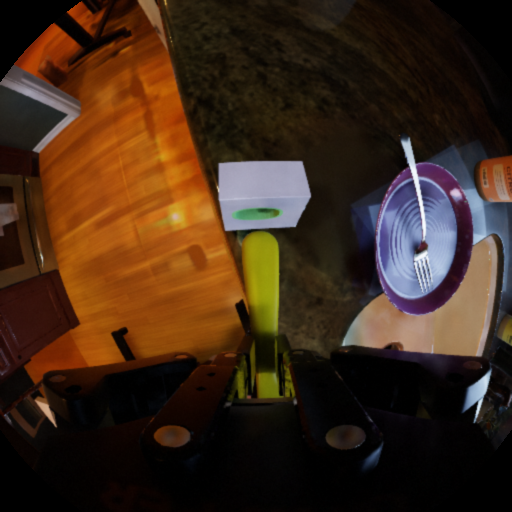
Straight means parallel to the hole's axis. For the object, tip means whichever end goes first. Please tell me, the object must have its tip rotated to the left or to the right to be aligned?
To the left.
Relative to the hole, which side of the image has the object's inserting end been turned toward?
Right
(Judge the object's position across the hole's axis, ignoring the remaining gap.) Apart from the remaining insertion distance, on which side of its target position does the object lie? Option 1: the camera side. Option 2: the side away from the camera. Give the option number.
2
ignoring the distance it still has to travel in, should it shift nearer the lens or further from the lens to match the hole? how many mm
nearer the lens, 3 mm
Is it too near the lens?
No
